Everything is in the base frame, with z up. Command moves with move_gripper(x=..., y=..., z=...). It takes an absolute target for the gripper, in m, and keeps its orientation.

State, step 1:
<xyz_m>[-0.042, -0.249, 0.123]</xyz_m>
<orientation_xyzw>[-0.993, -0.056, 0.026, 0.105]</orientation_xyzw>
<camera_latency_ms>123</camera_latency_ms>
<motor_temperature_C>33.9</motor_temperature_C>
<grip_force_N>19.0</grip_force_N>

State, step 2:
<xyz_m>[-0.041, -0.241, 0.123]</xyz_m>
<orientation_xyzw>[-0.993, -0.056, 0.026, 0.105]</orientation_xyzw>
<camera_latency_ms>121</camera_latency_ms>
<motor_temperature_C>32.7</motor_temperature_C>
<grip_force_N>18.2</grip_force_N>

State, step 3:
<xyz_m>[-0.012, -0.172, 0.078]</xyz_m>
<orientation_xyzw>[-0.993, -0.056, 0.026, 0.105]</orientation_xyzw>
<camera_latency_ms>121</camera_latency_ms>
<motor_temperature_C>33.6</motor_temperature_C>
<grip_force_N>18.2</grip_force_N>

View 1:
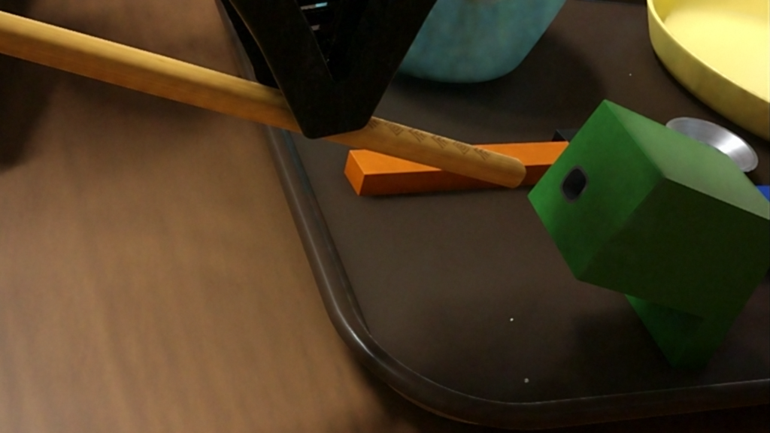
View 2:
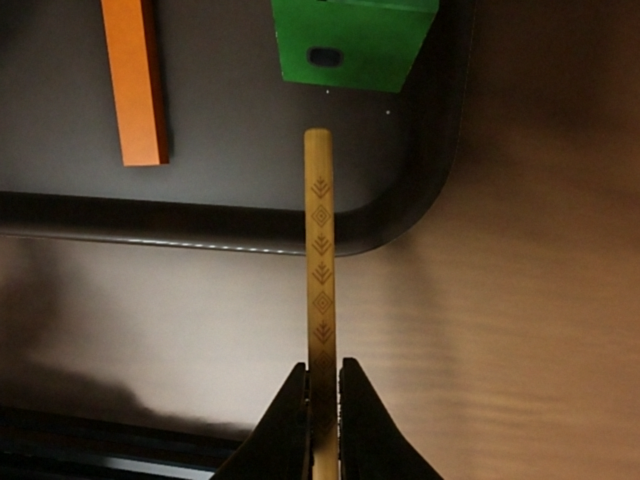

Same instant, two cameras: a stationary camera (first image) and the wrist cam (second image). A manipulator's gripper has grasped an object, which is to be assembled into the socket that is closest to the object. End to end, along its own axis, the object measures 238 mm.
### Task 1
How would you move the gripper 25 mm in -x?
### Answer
move_gripper(x=-0.037, y=-0.172, z=0.078)
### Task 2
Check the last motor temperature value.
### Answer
33.6 C
